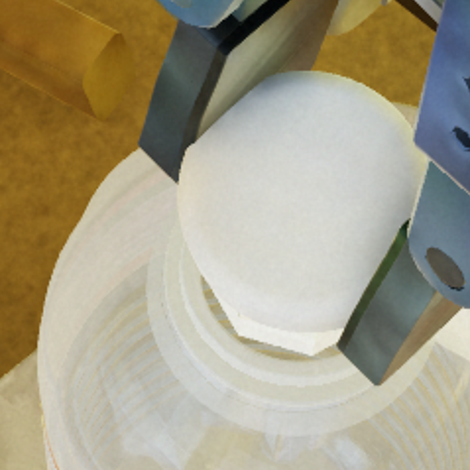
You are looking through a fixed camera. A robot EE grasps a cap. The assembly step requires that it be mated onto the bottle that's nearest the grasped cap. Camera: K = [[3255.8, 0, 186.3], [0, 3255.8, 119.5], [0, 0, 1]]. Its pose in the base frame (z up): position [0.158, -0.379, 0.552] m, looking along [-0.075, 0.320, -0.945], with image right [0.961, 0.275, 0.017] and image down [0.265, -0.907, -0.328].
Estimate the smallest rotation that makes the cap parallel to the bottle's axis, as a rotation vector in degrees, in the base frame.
[-9, 4, 0]
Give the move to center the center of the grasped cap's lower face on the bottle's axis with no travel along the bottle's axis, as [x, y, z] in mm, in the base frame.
[0.0, -0.1, 0.0]
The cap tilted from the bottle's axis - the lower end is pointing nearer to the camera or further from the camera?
Further
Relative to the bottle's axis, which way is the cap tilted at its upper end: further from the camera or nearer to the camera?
Nearer
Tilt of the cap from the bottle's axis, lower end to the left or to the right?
Right
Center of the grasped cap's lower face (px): (309, 208)
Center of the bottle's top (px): (302, 243)
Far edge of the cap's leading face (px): (328, 85)
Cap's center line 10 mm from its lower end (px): (303, 192)
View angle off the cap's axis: 10°
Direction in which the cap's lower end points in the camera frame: [0.10, 0.19, 0.98]
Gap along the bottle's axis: 13 mm
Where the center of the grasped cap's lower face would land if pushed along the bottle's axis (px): (303, 242)
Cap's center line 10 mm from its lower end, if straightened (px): (313, 180)
